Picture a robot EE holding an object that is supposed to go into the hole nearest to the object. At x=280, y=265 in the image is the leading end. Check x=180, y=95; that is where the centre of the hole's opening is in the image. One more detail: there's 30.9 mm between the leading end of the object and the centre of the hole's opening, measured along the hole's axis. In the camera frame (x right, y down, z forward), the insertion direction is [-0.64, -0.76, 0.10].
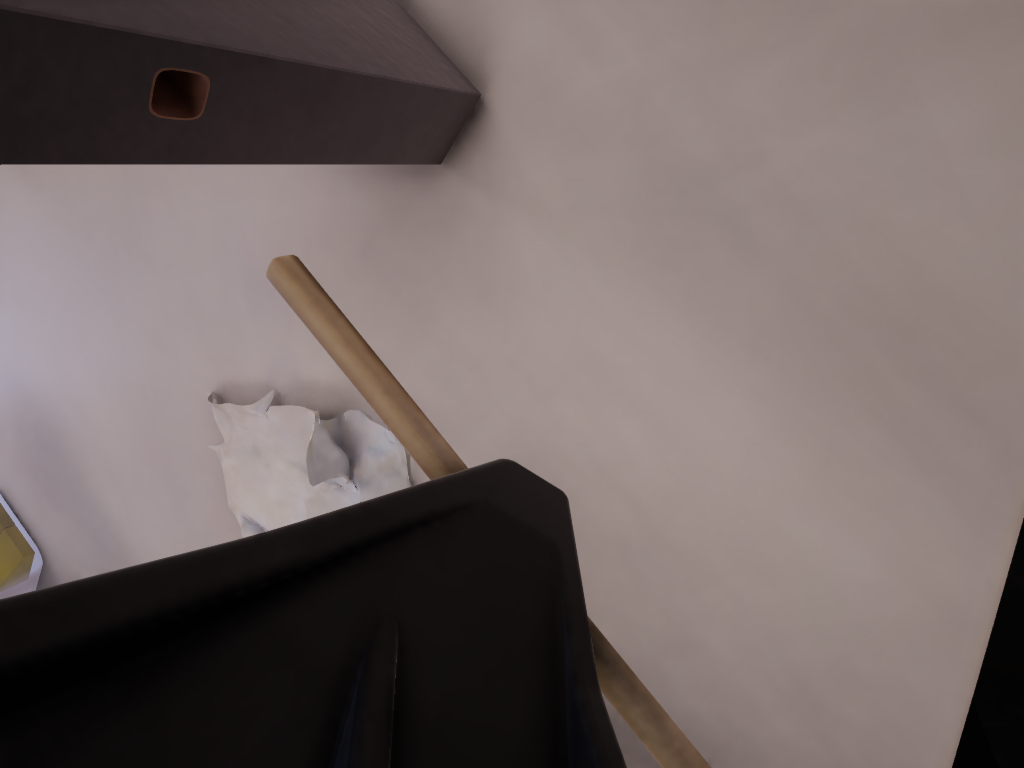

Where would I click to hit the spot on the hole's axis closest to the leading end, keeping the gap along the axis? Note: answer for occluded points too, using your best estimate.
x=305, y=249

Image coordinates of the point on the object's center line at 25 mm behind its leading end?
x=391, y=402

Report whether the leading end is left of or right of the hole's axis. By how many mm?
4.1 mm left

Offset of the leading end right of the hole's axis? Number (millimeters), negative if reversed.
-4.1

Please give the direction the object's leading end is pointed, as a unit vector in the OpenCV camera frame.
[-0.64, -0.77, 0.07]

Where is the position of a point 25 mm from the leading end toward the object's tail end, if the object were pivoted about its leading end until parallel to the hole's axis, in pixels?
x=390, y=402

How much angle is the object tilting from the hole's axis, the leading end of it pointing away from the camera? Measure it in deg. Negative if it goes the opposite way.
-2

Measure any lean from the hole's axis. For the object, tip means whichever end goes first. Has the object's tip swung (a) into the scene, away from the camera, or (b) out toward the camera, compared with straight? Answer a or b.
b

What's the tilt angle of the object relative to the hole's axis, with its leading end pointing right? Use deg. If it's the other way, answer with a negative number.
0

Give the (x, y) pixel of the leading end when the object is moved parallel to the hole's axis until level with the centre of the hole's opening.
x=155, y=108

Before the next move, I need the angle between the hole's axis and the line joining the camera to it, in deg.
44

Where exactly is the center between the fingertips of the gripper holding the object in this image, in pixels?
x=513, y=489

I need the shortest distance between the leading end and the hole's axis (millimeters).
4.1
